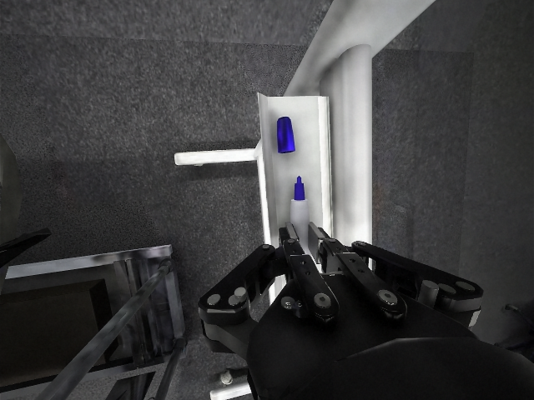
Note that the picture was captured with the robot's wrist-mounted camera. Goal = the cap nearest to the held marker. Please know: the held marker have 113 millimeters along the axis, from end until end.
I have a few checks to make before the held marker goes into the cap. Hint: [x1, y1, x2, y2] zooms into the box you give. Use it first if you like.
[240, 120, 340, 220]
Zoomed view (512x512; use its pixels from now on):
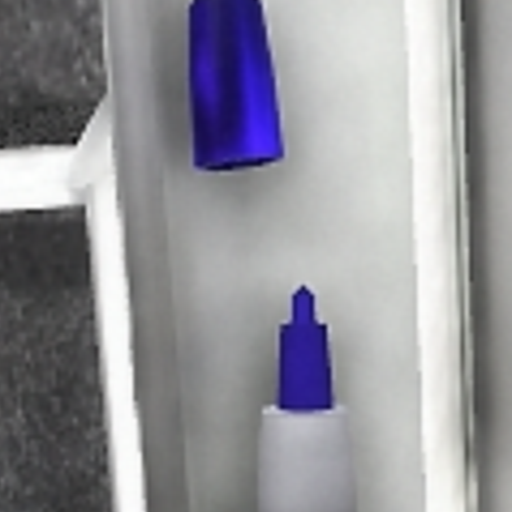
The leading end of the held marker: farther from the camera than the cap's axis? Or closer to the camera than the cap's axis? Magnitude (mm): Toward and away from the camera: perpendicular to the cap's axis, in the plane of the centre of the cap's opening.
Unclear from this view: probably between 2.0 mm closer and 23.0 mm farther. I'd look again from closer, or from another side.
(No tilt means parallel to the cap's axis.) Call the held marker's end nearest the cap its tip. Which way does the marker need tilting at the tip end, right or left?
Left
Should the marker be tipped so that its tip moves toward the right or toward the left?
Its tip should move toward the left.
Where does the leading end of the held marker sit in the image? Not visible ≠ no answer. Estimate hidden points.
[302, 284]
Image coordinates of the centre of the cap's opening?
[239, 164]
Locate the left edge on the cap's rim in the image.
[204, 168]
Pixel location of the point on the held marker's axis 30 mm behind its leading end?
[306, 451]
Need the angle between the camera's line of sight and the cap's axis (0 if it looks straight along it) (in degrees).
83°
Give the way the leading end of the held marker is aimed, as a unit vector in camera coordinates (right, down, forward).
[-0.05, -0.99, -0.14]
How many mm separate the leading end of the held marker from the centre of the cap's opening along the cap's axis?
21.6 mm
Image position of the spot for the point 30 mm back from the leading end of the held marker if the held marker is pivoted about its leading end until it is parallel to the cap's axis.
[317, 451]
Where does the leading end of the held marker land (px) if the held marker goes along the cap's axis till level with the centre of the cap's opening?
[291, 158]
